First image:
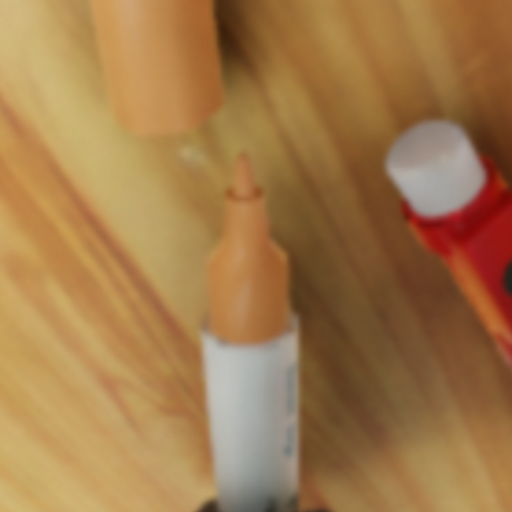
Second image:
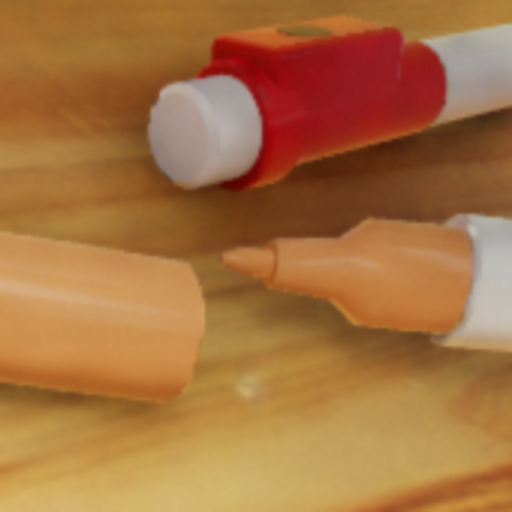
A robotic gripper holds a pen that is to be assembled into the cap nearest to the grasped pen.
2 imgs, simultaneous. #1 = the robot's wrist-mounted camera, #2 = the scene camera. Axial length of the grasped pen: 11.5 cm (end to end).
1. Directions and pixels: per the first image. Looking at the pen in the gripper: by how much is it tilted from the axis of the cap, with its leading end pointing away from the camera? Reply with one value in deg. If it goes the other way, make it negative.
7
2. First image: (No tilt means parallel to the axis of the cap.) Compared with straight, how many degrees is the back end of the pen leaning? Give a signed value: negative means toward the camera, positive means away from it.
-7°
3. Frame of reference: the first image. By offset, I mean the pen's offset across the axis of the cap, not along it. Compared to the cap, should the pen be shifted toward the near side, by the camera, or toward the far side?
Toward the far side, 3.7 mm.
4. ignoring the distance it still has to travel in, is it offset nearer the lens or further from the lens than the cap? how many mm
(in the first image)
nearer the lens, 3.7 mm
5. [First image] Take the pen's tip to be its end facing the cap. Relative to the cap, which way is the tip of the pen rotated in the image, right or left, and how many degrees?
Right, 4 degrees
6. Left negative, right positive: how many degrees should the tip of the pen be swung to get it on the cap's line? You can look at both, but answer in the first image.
-4°
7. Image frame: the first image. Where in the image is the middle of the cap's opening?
(168, 108)
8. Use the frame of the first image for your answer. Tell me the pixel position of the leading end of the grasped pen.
(243, 154)
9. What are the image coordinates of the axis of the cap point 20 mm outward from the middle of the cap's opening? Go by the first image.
(191, 241)
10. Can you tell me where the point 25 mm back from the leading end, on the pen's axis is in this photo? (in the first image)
(249, 326)
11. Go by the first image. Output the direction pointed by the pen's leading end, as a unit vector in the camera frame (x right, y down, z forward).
[0.01, -0.74, -0.68]
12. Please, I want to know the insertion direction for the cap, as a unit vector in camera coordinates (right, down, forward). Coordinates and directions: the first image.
[-0.05, -0.64, -0.77]
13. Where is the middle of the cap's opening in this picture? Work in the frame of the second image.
(176, 333)
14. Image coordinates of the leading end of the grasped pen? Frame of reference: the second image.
(220, 258)
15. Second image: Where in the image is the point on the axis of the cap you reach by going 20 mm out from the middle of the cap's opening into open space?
(358, 360)
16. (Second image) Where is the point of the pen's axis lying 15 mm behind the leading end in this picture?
(364, 272)
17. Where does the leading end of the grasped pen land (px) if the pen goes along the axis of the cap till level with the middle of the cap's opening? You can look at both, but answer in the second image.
(168, 249)
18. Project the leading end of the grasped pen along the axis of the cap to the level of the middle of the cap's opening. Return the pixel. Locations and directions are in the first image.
(238, 114)
